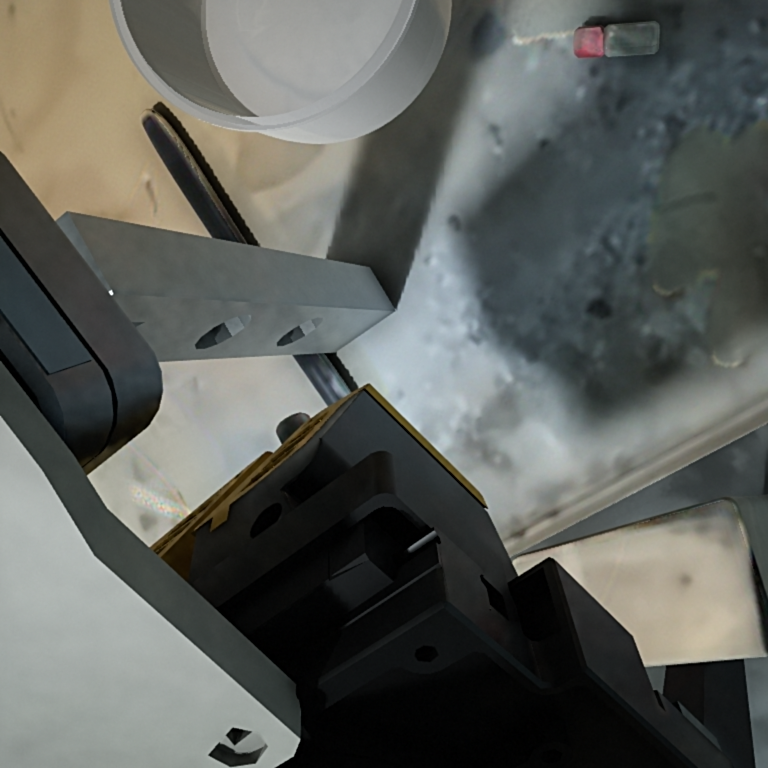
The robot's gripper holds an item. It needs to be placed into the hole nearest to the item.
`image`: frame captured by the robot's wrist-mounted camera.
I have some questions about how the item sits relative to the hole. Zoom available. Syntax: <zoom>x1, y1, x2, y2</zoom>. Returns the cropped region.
<zoom>160, 260, 360, 460</zoom>
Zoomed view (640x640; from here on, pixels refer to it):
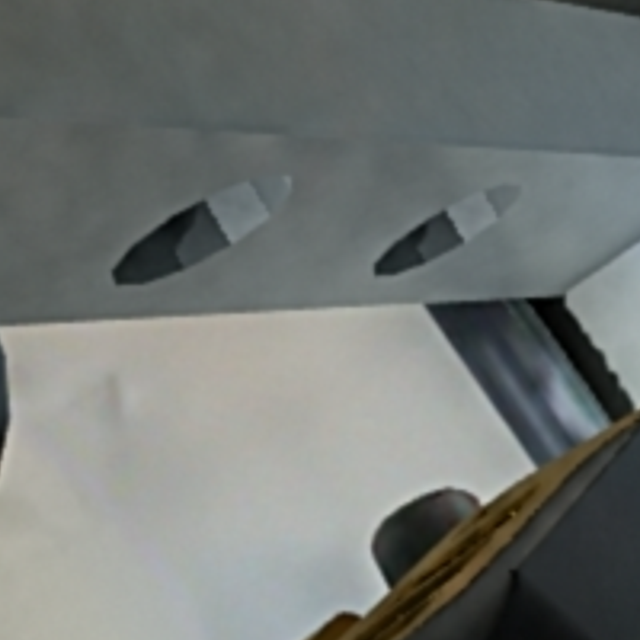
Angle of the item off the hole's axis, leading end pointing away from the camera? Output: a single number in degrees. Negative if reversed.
11
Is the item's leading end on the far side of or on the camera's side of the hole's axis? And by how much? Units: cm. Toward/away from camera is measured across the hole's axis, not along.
Camera's side, 0.05 cm
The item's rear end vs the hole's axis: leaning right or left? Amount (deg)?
Left, 2 degrees
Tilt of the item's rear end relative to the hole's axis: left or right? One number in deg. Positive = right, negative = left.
-2
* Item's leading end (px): (418, 515)
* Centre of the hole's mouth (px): (202, 231)
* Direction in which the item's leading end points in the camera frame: [-0.48, -0.82, 0.33]
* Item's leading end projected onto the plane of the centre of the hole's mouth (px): (239, 208)
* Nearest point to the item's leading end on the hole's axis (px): (380, 538)
